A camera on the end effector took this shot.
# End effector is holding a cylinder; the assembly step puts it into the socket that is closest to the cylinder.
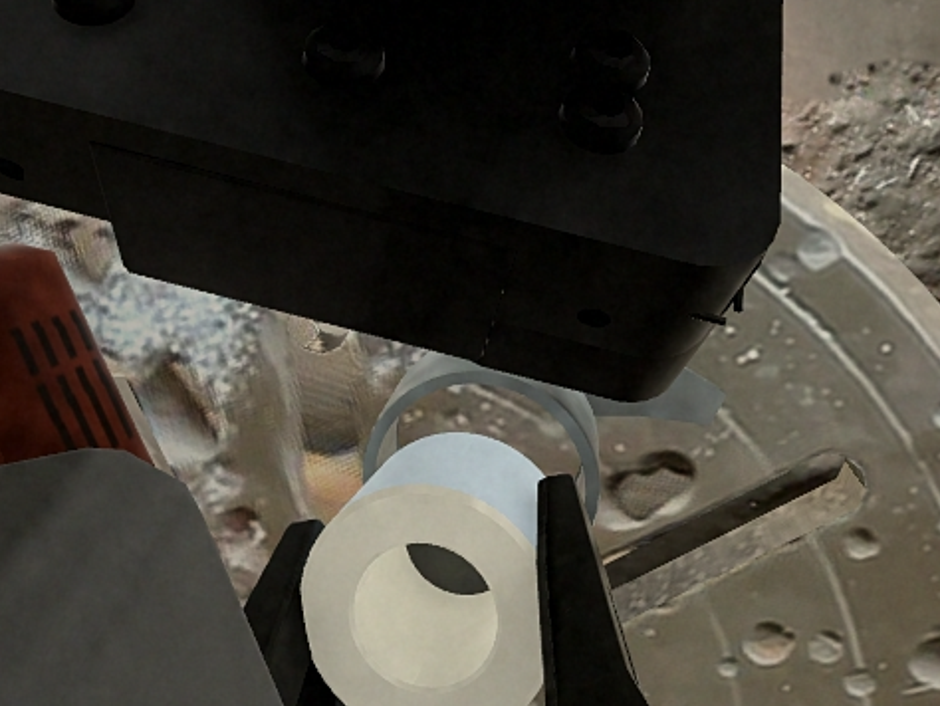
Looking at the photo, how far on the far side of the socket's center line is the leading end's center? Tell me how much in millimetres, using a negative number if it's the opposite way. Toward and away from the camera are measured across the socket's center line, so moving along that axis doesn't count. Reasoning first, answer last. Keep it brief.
Leading end at (462, 534), socket at (478, 485)
Gap along the axis ≈ 3.5 mm
Pushed straight in, it lands at (465, 525)
Its miss has a component of 41.9 px away from the camera
Scale that way ≈ 5.58 px/mm
Offset = 41.9 / 5.58 = 7.5 mm
Answer: 7.5

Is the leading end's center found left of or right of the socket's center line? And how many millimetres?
left, 0.5 mm

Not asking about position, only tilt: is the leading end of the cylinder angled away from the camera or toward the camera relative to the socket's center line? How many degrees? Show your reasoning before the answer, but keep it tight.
Leading end at (462, 534)
30 mm back along its center line: (426, 610)
If it were straight, that would be at (436, 638)
The difference has a component of 22.4 px toward the camera
At about 6.81 px/mm, that's 22.4 / 6.81 = 3.3 mm
Its rear end leans asin(3.3 / 30) = 6° that way, so its leading end points away from the camera
Answer: away, 6 deg

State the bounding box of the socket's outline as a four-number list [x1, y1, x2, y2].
[374, 383, 585, 583]

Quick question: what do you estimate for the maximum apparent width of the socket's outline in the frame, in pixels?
213 px

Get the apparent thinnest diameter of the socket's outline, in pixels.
196 px

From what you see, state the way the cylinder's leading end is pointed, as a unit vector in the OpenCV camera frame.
[0.20, -0.04, 0.98]

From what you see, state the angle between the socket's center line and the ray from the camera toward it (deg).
24 deg
